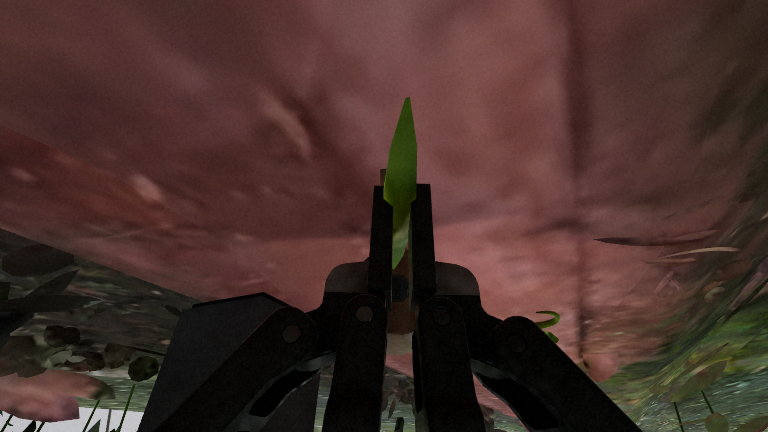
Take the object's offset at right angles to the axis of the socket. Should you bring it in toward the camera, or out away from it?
In toward the camera
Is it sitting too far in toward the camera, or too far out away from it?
Too far out away from it
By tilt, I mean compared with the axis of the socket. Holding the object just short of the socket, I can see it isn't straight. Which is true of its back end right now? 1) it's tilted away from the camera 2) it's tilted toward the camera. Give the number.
2
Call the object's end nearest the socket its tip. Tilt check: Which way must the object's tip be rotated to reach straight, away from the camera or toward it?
The tip must be rotated 2° toward the camera.
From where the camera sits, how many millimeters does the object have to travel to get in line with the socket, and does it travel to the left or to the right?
1.7 mm, to the right
